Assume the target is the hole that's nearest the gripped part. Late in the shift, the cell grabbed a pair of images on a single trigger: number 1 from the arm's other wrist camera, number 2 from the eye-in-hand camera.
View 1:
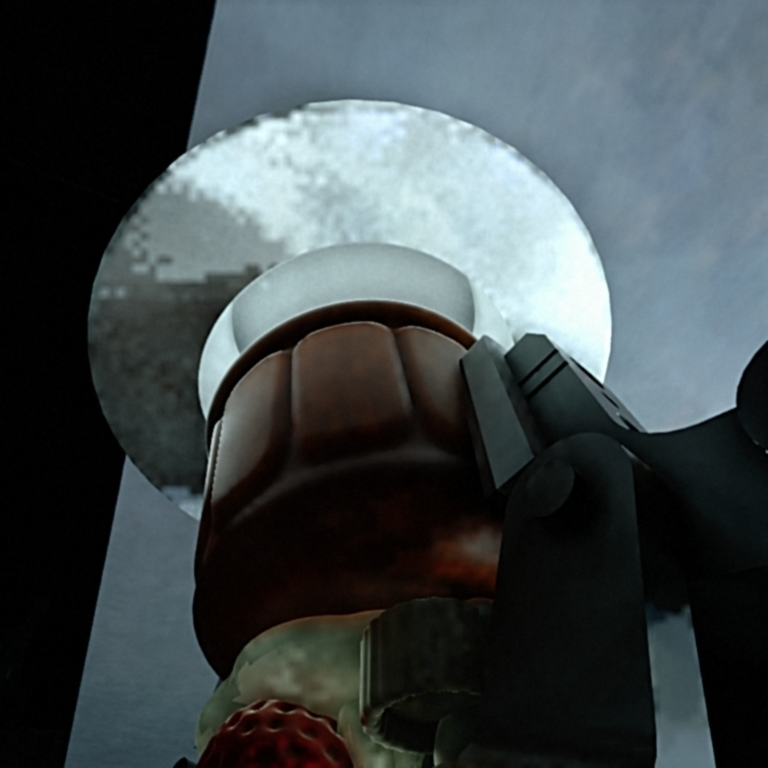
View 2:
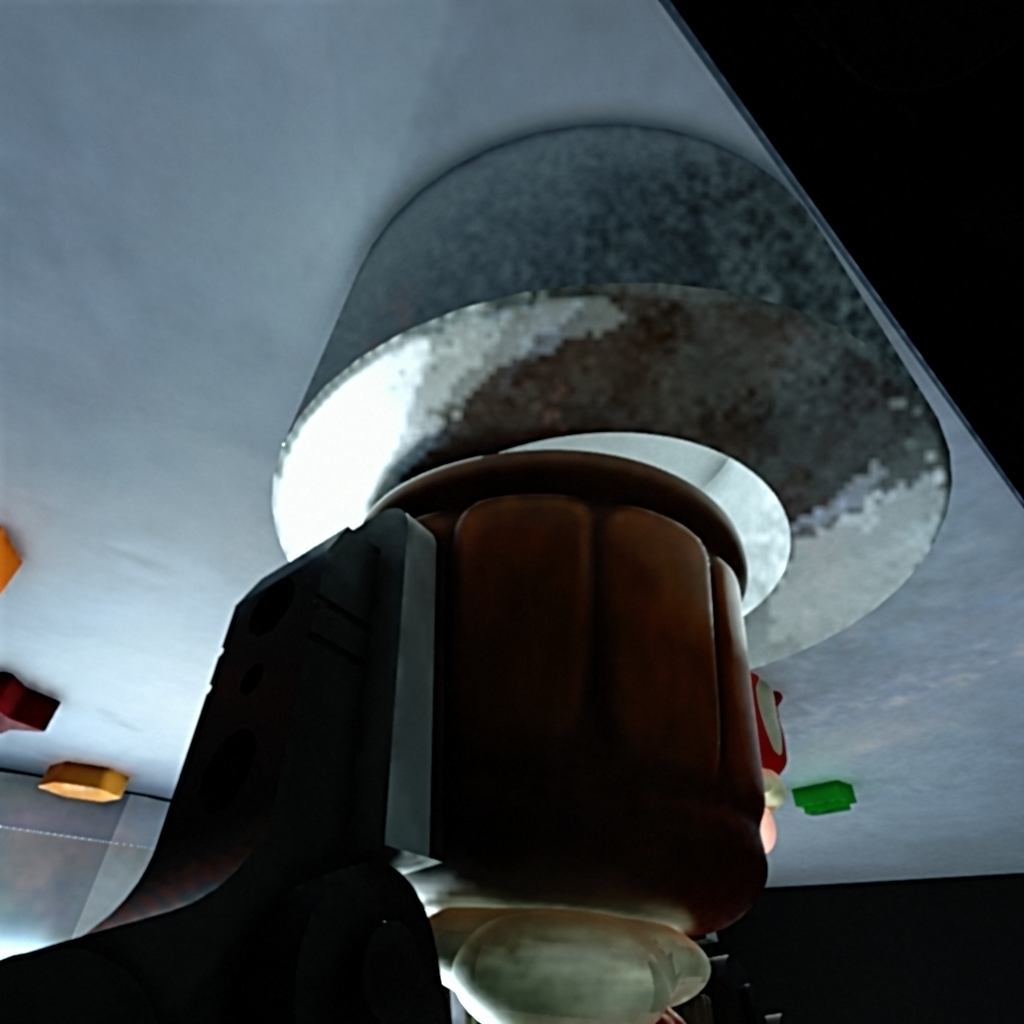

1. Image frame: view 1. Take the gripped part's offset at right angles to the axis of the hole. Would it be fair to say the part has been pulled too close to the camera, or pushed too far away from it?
pushed
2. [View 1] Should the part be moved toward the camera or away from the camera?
toward the camera
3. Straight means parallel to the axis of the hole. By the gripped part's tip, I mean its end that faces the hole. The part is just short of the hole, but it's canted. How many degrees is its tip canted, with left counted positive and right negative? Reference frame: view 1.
+2°
